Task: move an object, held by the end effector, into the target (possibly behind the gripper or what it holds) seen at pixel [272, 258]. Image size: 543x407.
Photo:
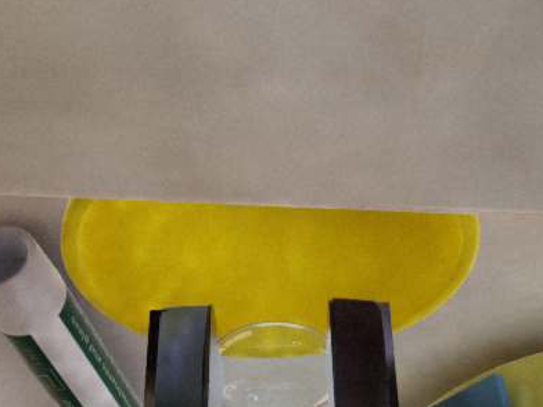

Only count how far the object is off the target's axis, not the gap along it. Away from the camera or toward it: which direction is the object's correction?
Away from the camera.
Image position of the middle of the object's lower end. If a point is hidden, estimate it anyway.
(273, 339)
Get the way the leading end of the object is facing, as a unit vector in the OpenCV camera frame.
[-0.05, -0.76, 0.65]
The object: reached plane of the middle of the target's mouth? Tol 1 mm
No
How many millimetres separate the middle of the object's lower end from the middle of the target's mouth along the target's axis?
17 mm
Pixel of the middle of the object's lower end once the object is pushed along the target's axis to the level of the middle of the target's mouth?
(272, 227)
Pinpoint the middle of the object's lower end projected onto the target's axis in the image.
(273, 368)
